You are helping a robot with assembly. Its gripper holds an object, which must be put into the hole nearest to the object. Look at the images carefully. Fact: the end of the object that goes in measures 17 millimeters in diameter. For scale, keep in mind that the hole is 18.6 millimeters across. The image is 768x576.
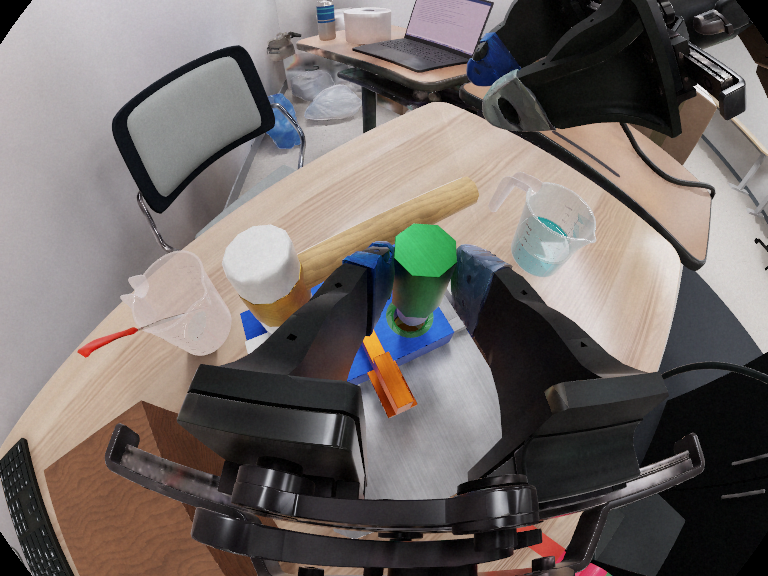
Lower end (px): (412, 313)
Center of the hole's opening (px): (409, 315)
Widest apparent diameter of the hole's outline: 35 px
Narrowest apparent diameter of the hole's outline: 31 px
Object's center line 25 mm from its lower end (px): (416, 294)
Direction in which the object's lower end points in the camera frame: [0.01, 0.43, 0.90]
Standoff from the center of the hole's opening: 9.8 mm
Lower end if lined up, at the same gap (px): (411, 307)
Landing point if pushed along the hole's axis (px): (411, 321)

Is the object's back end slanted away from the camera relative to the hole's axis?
No

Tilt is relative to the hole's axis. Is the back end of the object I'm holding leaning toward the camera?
Yes.

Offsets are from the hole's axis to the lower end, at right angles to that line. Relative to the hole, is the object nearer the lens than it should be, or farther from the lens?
Nearer
